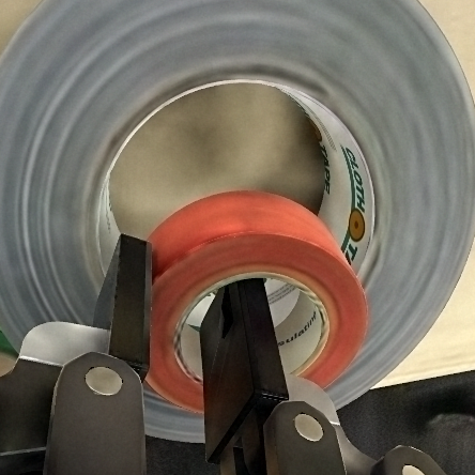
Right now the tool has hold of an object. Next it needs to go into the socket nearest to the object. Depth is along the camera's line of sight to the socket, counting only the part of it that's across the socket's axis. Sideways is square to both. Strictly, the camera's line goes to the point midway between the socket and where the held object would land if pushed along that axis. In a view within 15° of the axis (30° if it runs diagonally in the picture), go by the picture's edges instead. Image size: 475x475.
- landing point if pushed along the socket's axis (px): [229, 269]

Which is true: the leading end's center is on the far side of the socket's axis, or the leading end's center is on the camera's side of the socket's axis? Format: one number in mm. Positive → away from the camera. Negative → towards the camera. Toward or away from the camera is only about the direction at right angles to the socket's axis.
8.2

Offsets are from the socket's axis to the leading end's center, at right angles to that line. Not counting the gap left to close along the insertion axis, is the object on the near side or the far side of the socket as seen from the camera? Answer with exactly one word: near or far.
far

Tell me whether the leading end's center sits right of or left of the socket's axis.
left

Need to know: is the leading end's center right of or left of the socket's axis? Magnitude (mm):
6.8 mm left
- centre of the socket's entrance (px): [239, 233]
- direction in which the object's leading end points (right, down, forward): [-0.12, -0.58, 0.81]

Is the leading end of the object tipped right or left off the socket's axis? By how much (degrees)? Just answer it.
6° right
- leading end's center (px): [238, 290]

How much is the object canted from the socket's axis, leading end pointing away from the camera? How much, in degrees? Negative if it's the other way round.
-11

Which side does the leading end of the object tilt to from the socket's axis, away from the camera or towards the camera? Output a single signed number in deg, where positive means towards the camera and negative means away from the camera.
11
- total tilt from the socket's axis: 12°
